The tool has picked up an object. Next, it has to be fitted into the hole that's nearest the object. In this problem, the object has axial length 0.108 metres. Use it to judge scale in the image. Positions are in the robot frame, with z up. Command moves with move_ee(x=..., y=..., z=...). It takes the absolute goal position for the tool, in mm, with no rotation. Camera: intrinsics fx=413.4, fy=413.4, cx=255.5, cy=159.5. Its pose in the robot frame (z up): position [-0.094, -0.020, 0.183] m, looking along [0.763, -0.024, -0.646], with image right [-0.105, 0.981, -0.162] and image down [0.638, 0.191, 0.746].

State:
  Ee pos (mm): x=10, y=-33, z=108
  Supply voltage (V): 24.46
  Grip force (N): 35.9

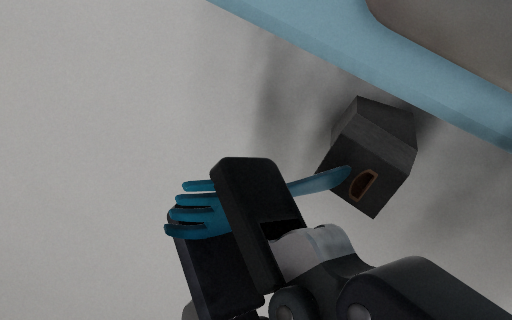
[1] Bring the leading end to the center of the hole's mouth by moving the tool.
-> move_ee(x=14, y=-25, z=110)
